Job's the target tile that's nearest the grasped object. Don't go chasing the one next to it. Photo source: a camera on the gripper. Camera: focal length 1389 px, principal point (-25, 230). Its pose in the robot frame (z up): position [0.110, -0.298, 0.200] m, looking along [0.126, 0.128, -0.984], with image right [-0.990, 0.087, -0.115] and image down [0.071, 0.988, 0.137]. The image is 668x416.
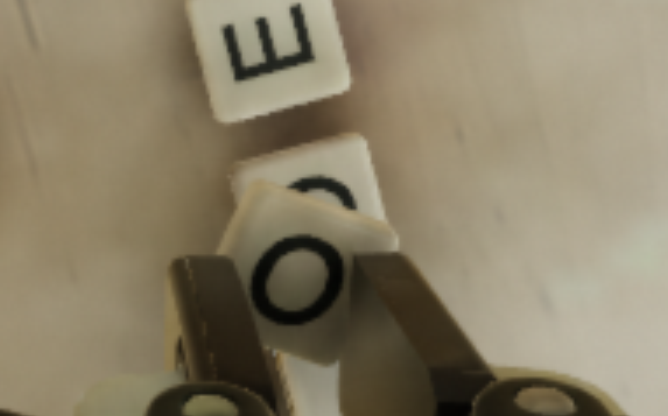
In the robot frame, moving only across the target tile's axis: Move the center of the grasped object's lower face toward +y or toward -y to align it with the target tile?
-y
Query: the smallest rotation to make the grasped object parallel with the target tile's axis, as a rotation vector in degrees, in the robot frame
[15, 6, 0]
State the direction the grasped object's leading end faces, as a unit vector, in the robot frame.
[0.11, -0.26, -0.96]
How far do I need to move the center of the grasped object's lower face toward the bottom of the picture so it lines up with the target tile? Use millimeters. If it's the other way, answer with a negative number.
-3.3
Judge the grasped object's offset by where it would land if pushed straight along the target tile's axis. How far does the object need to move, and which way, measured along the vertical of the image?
3.3 mm toward the top
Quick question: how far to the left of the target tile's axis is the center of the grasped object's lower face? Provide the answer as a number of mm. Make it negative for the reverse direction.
+5.7
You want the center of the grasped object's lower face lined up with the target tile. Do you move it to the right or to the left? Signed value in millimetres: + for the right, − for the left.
+5.7
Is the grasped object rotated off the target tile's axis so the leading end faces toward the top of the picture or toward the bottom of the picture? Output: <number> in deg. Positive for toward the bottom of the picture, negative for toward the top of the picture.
-14
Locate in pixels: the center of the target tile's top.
(313, 215)
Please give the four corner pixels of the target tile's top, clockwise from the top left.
(227, 167), (364, 130), (398, 263), (262, 298)
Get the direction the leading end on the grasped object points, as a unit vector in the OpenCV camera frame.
[-0.02, -0.38, 0.93]
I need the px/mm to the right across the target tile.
7.4
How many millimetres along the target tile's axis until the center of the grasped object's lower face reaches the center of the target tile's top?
Can't tell exactly from nearly end-on: probably 11 to 32 mm. A look from the side would settle it.
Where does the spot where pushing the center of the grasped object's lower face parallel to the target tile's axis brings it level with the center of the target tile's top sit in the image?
(270, 238)
